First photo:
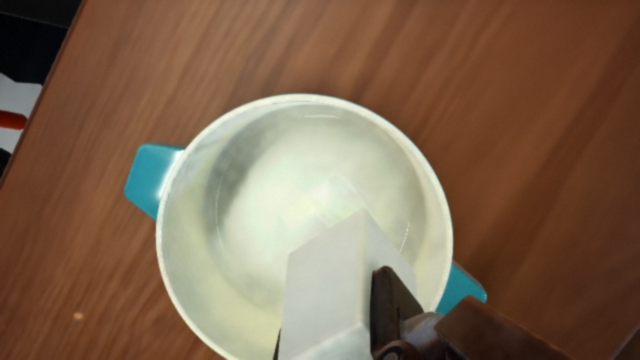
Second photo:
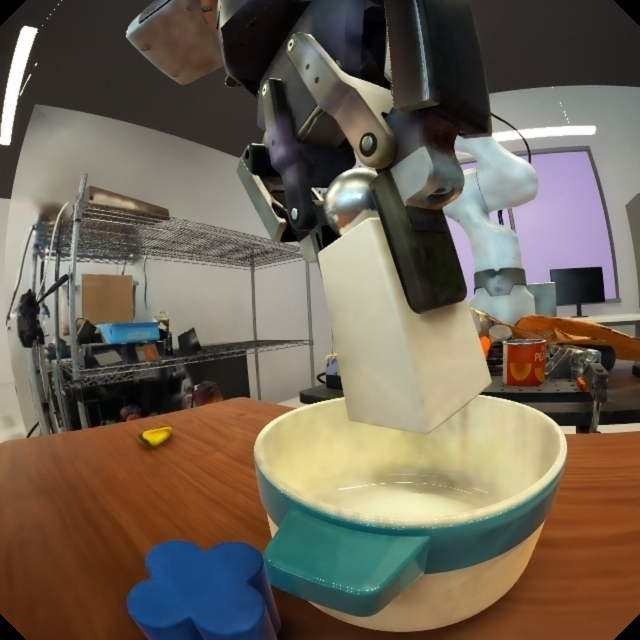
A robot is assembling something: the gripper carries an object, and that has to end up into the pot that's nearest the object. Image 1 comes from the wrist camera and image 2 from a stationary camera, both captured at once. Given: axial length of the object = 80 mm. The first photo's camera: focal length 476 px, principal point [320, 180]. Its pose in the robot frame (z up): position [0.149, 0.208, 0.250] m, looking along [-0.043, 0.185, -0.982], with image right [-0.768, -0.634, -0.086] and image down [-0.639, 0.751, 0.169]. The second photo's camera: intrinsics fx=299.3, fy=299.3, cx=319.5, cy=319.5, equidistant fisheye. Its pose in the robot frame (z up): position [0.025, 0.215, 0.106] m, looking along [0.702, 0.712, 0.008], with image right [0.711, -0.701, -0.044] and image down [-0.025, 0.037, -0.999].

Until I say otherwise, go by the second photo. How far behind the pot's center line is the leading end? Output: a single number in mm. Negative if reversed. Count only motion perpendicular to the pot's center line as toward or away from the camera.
-21.8
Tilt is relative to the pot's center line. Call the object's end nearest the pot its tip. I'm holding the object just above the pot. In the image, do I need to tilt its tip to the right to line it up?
No
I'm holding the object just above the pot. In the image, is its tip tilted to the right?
Yes
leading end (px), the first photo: [352, 264]
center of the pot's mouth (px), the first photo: [300, 246]
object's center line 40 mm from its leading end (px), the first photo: [350, 337]
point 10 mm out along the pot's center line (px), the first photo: [296, 254]
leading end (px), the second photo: [421, 404]
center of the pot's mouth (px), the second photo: [410, 427]
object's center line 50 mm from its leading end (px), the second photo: [380, 254]
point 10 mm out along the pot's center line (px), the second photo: [411, 403]
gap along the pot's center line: 15.9 mm
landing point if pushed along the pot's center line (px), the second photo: [419, 449]
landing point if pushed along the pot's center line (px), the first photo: [353, 250]
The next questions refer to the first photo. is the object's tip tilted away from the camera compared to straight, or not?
no
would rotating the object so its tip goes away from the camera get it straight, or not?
yes
